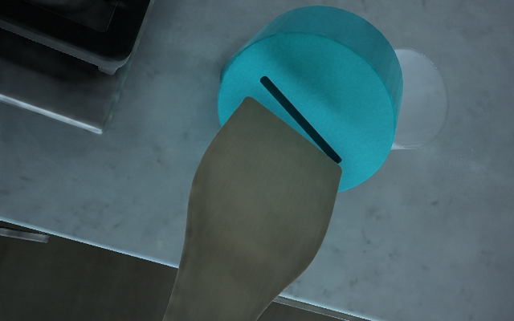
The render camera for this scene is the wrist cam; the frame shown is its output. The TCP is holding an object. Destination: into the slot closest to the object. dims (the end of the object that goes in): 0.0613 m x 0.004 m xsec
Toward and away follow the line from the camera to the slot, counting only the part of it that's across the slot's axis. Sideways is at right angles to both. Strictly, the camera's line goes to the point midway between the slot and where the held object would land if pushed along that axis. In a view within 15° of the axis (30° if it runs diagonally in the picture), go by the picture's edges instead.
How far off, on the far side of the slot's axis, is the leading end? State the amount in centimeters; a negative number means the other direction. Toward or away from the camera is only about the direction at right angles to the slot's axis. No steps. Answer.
-0.49

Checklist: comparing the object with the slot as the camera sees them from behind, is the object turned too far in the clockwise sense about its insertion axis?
No

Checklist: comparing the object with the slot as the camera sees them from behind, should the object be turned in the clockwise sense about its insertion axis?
Yes

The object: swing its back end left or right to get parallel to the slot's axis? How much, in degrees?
1 deg left

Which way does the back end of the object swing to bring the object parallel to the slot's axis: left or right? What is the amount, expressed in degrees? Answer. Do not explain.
1 deg left
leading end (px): (295, 132)
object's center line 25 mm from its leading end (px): (282, 159)
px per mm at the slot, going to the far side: 1.6
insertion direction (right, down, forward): [0.31, -0.53, 0.79]
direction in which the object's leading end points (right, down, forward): [0.30, -0.54, 0.79]
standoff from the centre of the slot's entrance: 1.98 cm
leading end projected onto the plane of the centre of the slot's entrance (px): (305, 114)
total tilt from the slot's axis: 1 deg
